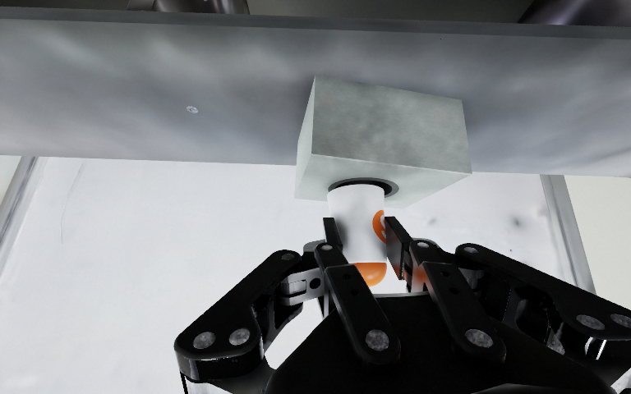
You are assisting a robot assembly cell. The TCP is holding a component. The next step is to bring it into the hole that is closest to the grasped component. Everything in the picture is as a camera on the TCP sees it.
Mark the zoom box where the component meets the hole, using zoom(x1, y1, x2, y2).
zoom(280, 150, 460, 330)
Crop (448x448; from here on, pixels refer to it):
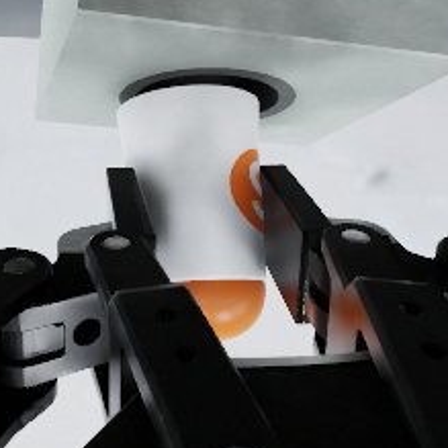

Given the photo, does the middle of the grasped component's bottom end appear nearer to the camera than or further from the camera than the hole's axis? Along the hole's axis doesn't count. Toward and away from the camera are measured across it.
Nearer

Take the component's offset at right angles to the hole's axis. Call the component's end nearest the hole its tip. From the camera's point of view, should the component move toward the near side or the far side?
Toward the far side.

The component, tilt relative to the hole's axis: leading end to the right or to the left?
Left

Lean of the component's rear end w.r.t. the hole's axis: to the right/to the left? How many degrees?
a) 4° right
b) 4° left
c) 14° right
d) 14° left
a

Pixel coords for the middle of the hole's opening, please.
(205, 100)

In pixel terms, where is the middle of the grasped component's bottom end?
(186, 110)

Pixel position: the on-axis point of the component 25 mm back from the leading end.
(194, 205)

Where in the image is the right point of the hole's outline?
(278, 99)

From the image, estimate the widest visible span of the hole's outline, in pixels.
144

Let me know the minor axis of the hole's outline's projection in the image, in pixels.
47

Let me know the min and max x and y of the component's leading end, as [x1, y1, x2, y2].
[116, 84, 258, 131]

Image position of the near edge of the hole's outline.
(206, 74)

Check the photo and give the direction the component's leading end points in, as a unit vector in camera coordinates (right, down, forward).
[-0.03, -0.95, 0.32]

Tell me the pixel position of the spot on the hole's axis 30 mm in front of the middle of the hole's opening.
(207, 212)

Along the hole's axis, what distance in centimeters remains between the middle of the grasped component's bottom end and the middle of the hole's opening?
0.38 cm

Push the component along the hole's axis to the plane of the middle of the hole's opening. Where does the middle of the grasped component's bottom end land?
(186, 96)
